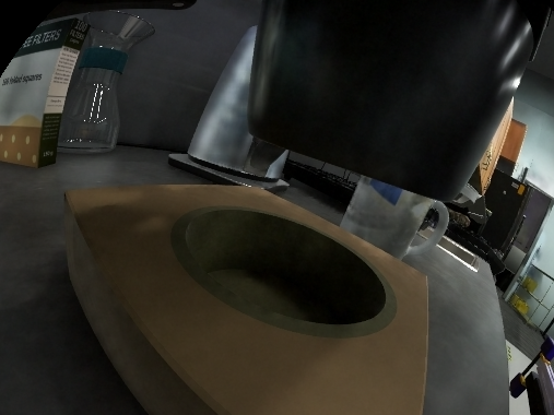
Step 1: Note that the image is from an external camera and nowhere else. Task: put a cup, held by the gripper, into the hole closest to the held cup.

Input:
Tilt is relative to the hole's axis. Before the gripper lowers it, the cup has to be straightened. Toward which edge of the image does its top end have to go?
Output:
Right
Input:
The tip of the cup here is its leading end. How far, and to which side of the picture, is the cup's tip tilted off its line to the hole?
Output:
5° to the right
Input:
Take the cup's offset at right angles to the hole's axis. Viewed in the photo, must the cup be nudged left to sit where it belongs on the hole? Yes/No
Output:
Yes
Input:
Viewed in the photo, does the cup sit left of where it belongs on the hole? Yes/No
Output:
No
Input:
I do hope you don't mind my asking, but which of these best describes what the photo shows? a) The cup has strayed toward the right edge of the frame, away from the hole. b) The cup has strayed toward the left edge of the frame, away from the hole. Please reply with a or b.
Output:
a
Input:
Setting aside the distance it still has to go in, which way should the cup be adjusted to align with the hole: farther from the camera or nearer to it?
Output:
Farther
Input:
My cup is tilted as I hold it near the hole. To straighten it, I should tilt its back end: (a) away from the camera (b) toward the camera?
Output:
a
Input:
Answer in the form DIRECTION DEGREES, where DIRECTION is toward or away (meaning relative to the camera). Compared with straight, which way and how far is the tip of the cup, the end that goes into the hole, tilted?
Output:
away 9
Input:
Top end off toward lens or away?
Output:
toward
